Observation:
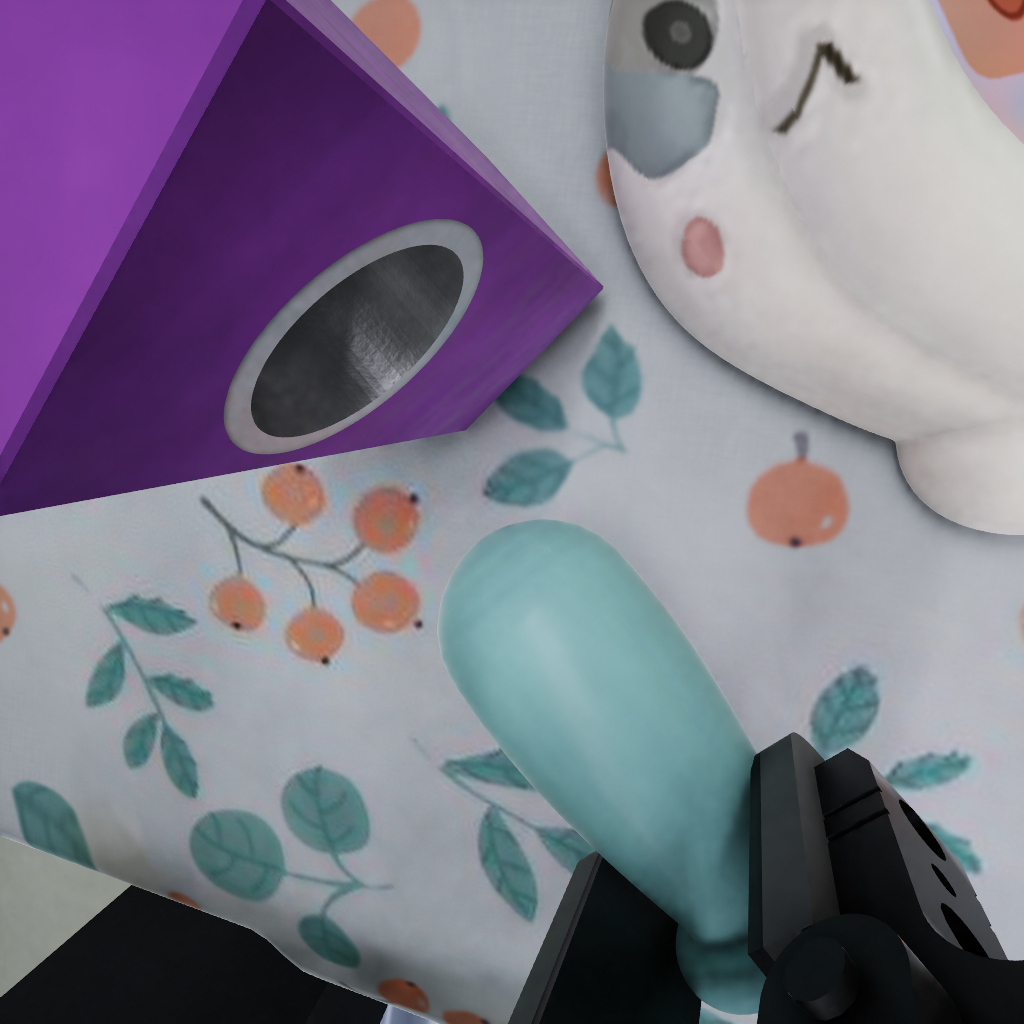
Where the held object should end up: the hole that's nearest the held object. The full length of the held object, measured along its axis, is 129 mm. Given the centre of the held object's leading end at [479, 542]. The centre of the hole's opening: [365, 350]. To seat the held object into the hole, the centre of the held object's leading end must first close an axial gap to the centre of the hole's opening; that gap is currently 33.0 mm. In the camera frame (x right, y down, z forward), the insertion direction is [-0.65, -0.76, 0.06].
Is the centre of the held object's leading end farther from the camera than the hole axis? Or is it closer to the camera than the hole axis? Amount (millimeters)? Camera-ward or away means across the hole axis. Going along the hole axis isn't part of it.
farther, 9 mm
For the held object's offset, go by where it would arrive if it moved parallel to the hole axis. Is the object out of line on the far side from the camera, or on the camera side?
On the far side from the camera, 9 mm.
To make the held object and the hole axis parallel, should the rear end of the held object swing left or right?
right
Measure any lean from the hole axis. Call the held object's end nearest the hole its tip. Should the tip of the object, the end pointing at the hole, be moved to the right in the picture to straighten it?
No
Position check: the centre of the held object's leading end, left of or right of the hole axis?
left
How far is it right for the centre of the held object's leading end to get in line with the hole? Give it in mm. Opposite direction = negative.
6
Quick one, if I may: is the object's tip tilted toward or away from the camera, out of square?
Away
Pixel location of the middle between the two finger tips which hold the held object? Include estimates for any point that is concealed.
[726, 882]
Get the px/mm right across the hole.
6.6
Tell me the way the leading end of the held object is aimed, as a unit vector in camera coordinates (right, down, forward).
[-0.61, -0.77, 0.19]
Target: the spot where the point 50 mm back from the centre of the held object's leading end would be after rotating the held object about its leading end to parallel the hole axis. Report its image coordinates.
[683, 780]
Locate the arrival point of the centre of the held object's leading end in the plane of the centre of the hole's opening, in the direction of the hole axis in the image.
[352, 393]
